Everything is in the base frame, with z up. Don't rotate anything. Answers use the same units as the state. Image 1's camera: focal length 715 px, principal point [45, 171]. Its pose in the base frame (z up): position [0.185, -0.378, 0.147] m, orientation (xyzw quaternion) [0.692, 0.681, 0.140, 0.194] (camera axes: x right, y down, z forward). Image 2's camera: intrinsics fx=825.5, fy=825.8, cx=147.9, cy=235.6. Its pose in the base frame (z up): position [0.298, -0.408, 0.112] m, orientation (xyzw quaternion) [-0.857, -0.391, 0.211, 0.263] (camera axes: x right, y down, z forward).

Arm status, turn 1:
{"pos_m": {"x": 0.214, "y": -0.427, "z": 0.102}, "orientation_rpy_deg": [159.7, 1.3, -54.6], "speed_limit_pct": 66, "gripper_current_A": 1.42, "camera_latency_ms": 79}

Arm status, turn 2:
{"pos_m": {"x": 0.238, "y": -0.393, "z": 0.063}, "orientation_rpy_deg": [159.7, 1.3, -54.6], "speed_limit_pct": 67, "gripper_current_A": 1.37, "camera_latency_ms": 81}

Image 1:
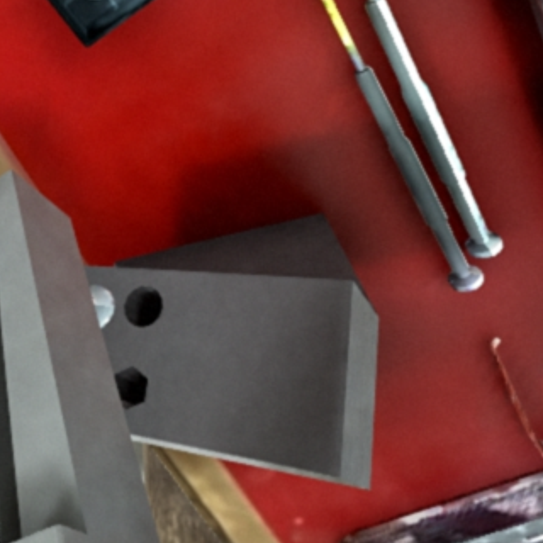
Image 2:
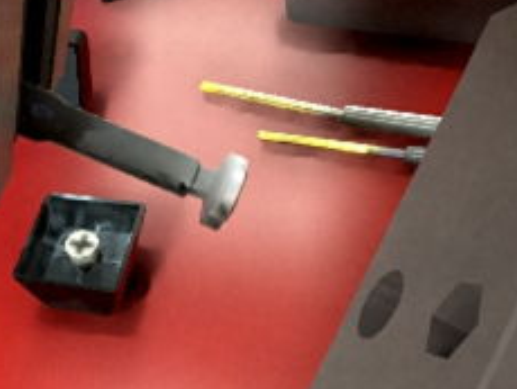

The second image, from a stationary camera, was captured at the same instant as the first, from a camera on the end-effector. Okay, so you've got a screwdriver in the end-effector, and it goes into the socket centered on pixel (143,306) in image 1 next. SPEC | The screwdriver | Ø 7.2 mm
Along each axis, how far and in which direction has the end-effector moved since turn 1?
{"x": 0.024, "y": 0.034, "z": -0.039}
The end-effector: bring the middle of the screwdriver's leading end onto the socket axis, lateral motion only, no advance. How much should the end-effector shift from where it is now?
{"x": -0.003, "y": -0.001, "z": -0.005}
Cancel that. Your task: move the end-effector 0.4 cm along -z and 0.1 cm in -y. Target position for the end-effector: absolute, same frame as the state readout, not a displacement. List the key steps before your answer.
Now at {"x": 0.238, "y": -0.393, "z": 0.063}
Move by {"x": 0.000, "y": -0.001, "z": -0.004}
x: 0.238 + 0.000 = 0.238
y: -0.393 - 0.001 = -0.394
z: 0.063 - 0.004 = 0.059
Answer: {"x": 0.238, "y": -0.394, "z": 0.059}
